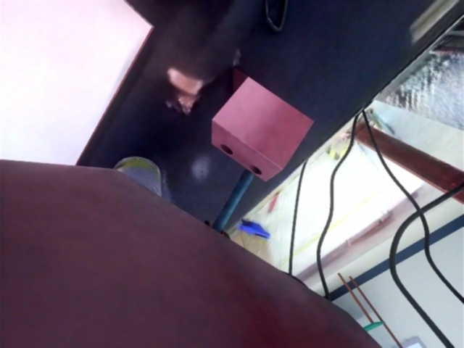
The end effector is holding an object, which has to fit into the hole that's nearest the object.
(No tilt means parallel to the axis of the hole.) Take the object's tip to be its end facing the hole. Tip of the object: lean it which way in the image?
Right
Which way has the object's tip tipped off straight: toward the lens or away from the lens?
Away from the lens, by 5°.
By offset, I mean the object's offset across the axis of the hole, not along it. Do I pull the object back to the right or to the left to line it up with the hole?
right
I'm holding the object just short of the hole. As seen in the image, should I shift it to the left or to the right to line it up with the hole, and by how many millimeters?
To the right, 3.0 mm
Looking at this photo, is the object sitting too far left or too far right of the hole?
It's sitting too far left.
